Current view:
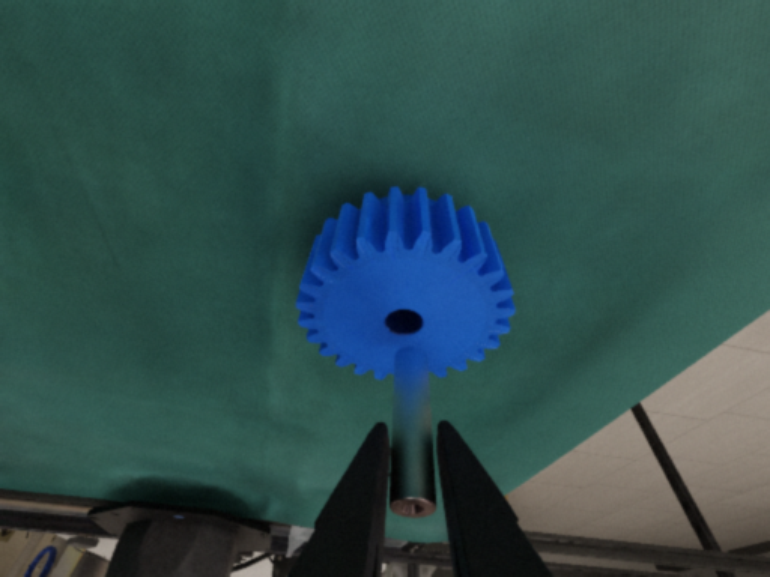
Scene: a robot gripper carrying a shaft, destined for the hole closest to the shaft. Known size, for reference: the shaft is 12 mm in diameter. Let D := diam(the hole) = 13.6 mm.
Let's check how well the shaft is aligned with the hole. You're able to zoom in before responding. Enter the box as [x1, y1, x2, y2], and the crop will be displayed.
[270, 260, 530, 520]
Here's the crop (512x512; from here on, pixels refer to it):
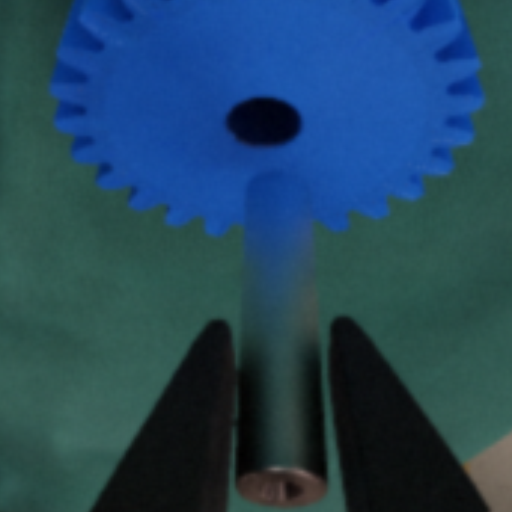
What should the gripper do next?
Tilt the shaft's rear end 5° away from the viewer, pivoting on its leading end. Shift the shaft 3 mm to the left and 6 mm toward the viewer. Then push it straight in.
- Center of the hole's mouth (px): [263, 124]
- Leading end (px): [278, 190]
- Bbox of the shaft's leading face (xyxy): [245, 168, 310, 211]
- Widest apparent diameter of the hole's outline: 72 px
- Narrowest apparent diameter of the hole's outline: 47 px
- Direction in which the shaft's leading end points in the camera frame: [0.05, -0.61, 0.79]
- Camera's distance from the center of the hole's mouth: 13.1 cm
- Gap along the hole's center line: 11 mm
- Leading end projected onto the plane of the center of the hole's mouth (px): [277, 145]
